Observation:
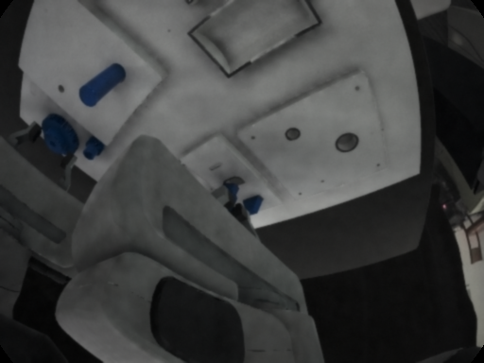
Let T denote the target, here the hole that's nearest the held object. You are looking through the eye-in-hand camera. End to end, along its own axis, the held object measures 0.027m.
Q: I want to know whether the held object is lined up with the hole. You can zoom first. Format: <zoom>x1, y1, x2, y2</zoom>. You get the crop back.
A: <zoom>190, 130, 290, 230</zoom>
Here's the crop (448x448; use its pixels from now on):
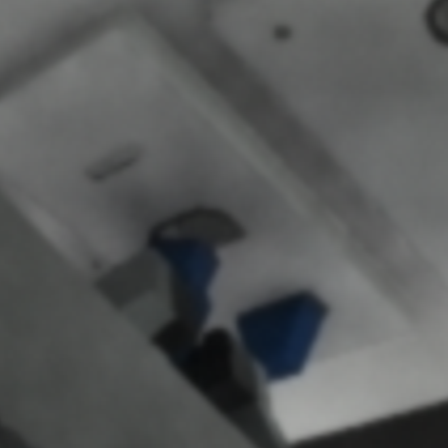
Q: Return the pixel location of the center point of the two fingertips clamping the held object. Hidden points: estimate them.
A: [179, 320]
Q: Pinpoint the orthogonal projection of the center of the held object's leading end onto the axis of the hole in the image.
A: [191, 243]
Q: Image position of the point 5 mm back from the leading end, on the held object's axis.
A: [173, 265]
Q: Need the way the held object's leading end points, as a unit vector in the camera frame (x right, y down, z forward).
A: [0.33, -0.73, 0.60]
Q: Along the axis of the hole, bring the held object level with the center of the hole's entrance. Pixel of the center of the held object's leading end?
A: [182, 240]
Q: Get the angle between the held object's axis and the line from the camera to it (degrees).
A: 55.5
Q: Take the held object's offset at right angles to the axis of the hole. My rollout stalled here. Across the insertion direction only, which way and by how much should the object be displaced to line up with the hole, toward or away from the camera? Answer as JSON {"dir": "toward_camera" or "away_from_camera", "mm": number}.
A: {"dir": "toward_camera", "mm": 2.6}
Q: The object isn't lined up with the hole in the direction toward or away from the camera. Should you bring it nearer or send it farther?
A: Nearer
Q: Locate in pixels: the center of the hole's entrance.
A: [192, 234]
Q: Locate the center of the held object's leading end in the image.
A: [181, 249]
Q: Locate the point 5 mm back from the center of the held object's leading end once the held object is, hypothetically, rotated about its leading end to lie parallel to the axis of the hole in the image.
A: [178, 266]
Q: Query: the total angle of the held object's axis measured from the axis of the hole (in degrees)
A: 14.3
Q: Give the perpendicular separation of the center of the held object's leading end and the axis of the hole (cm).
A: 0.33
